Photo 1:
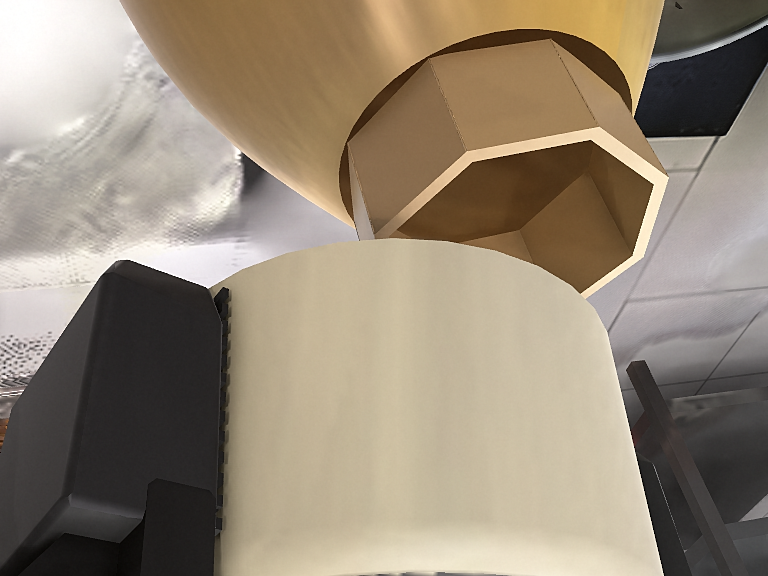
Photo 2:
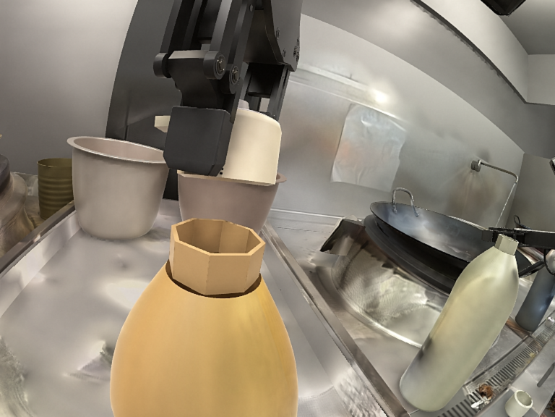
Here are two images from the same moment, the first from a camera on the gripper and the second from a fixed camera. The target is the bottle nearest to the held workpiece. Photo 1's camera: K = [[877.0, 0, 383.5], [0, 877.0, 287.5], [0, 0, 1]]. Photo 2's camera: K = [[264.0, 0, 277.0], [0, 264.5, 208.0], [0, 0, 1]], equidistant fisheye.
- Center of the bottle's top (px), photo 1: (518, 247)
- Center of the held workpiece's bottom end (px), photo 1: (384, 371)
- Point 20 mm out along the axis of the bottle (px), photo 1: (590, 418)
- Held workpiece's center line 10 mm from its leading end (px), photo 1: (389, 481)
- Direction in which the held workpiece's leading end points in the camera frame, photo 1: [-0.04, -0.79, 0.62]
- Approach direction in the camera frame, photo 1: [-0.22, -0.77, 0.60]
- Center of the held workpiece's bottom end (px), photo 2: (225, 181)
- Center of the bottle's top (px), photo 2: (217, 234)
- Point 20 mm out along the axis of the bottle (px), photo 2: (227, 173)
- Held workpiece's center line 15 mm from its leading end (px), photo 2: (231, 142)
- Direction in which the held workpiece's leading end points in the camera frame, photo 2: [-0.13, 0.99, 0.08]
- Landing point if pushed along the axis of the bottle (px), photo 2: (219, 217)
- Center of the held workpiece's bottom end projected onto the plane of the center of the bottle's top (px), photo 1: (350, 245)
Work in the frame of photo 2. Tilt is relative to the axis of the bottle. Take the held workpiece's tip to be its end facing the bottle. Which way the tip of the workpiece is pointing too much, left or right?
It points too much to the right.
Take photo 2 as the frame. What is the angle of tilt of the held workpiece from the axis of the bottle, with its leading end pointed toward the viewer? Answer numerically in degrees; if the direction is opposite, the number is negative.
10.2
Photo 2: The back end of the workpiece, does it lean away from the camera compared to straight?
Yes
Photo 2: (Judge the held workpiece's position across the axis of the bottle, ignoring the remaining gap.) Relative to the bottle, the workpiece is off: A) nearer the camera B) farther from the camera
B
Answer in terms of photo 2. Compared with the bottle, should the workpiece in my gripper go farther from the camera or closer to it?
It should go closer to the camera.
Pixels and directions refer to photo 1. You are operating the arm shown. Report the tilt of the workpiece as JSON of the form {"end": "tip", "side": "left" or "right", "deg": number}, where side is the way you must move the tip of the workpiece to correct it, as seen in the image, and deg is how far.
{"end": "tip", "side": "left", "deg": 10.0}
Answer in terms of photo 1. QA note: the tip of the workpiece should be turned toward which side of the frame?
Left
